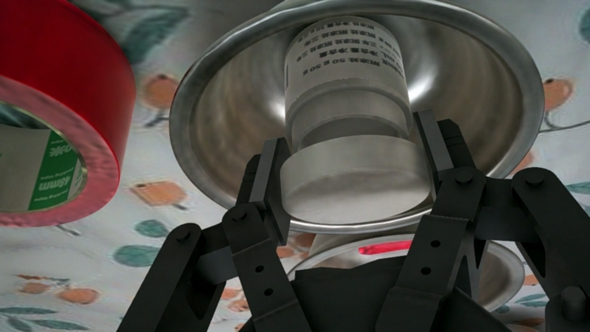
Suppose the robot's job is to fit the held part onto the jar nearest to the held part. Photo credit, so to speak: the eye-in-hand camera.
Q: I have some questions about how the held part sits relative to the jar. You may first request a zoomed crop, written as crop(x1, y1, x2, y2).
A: crop(230, 70, 490, 330)
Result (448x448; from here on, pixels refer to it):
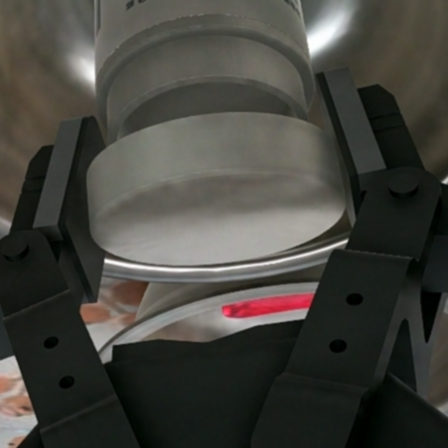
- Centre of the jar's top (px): [208, 142]
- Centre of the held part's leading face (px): [210, 169]
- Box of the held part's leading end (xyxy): [86, 111, 336, 215]
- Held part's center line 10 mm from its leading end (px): [216, 214]
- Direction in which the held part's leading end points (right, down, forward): [-0.07, -0.91, 0.41]
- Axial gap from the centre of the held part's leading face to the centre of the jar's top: 9.2 mm
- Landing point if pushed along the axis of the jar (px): [207, 133]
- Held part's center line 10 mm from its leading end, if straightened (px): [214, 209]
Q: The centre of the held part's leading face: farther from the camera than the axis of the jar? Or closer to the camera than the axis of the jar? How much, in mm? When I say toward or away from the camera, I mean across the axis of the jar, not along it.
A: Closer, 3.0 mm
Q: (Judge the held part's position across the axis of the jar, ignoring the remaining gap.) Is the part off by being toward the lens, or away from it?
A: Toward the lens, 3.0 mm.
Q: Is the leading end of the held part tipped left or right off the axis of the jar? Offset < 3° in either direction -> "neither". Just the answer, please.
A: neither
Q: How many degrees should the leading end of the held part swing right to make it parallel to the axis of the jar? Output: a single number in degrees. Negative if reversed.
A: 1.6
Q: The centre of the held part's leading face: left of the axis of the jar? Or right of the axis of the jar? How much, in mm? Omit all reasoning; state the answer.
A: Left, 0.1 mm
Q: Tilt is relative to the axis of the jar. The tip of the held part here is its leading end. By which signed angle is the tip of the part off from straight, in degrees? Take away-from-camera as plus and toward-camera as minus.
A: -12.1°
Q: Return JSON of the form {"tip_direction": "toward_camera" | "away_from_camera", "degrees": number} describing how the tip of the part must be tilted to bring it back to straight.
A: {"tip_direction": "away_from_camera", "degrees": 12.1}
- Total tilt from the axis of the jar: 12.2°
